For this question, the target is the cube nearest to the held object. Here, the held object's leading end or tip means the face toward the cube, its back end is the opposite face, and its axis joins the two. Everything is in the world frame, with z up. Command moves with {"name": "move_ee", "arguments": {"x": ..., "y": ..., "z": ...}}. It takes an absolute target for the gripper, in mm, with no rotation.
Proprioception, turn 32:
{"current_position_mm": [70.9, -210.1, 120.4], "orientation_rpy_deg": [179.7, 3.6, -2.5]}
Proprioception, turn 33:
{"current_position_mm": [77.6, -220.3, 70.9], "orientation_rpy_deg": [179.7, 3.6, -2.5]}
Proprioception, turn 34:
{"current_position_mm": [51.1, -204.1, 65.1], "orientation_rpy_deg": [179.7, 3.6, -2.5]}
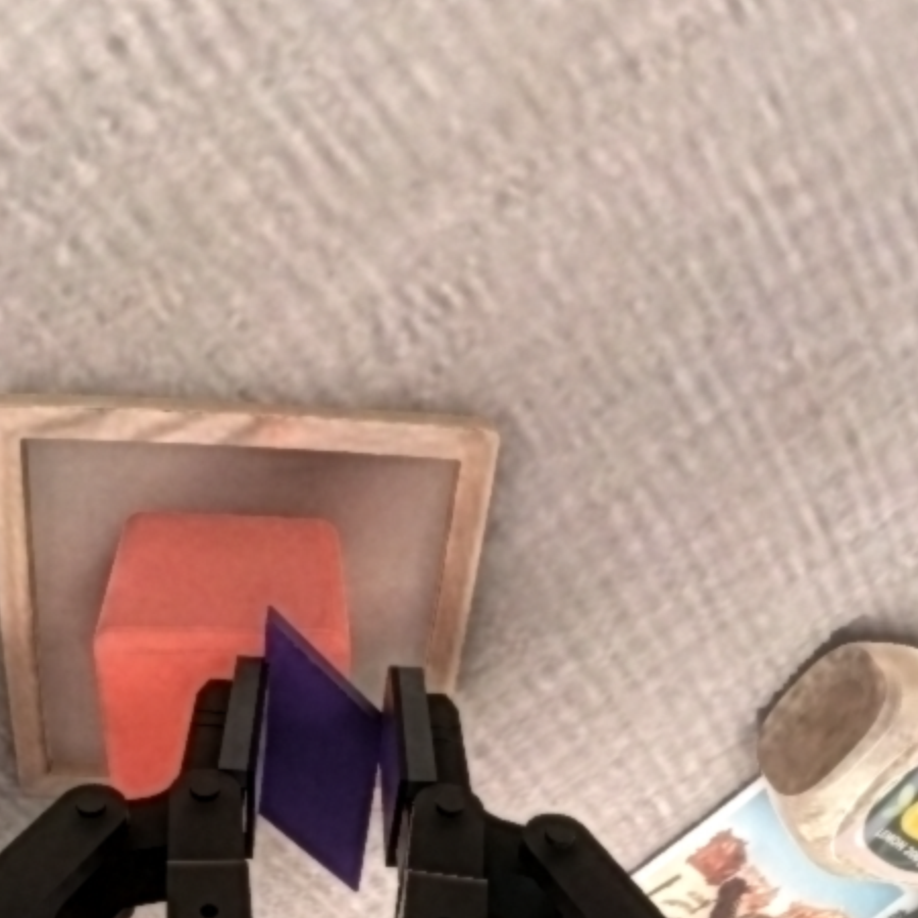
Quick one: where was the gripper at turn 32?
[70.9, -210.1, 120.4]

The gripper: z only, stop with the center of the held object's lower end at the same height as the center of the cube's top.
{"name": "move_ee", "arguments": {"x": 51.1, "y": -204.1, "z": 63.0}}

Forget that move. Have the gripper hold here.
{"name": "move_ee", "arguments": {"x": 51.1, "y": -204.1, "z": 65.1}}

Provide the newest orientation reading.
[179.7, 3.6, -2.5]
